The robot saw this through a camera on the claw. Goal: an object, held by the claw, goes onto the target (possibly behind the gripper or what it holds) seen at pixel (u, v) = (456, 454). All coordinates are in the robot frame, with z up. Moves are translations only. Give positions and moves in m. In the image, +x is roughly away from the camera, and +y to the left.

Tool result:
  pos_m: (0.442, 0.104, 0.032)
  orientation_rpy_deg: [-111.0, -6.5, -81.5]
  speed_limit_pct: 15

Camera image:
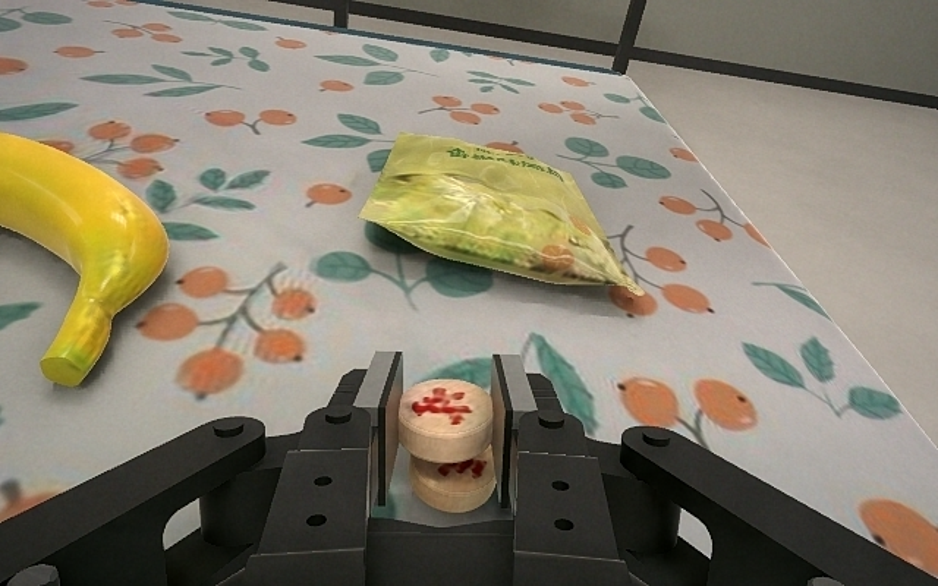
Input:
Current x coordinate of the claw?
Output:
0.442
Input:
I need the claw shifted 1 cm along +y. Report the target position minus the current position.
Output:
(0.000, 0.010, 0.000)
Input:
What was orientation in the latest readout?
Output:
[-111.0, -6.5, -81.5]
